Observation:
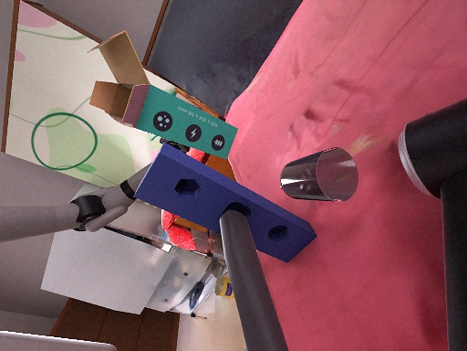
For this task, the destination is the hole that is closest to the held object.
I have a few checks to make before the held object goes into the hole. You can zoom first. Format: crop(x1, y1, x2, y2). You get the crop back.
crop(150, 180, 290, 320)
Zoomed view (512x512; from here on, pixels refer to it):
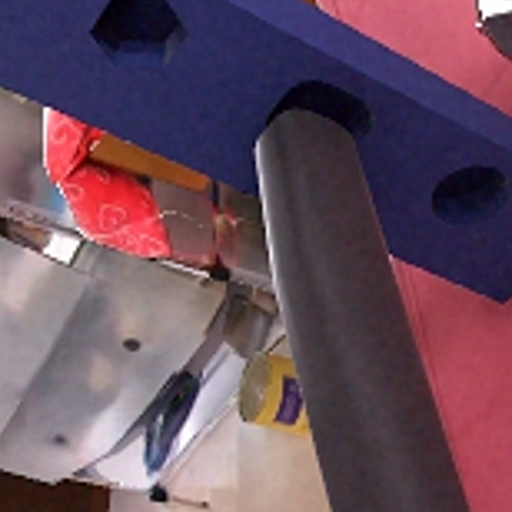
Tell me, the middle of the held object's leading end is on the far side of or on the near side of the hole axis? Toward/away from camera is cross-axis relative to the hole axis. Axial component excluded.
far side
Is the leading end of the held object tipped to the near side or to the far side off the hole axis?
far side
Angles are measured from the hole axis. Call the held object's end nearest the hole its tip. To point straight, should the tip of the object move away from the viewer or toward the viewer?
toward
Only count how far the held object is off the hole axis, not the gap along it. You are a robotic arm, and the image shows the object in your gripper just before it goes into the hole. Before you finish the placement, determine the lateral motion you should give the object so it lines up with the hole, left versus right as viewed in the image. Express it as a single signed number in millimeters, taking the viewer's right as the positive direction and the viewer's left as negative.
+5.3 mm
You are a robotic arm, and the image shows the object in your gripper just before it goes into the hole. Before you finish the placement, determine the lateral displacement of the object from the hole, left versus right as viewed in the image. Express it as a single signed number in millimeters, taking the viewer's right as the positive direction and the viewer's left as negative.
-5.3 mm
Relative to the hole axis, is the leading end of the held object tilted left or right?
left
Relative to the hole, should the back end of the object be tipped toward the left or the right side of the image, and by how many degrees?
Toward the left side, 2 degrees
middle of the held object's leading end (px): (304, 145)
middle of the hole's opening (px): (320, 122)
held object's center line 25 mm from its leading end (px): (318, 212)
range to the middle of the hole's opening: 21.1 cm
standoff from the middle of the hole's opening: 3.6 mm
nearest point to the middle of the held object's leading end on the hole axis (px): (322, 131)
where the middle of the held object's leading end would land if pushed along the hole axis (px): (302, 136)
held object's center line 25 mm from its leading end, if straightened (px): (316, 217)
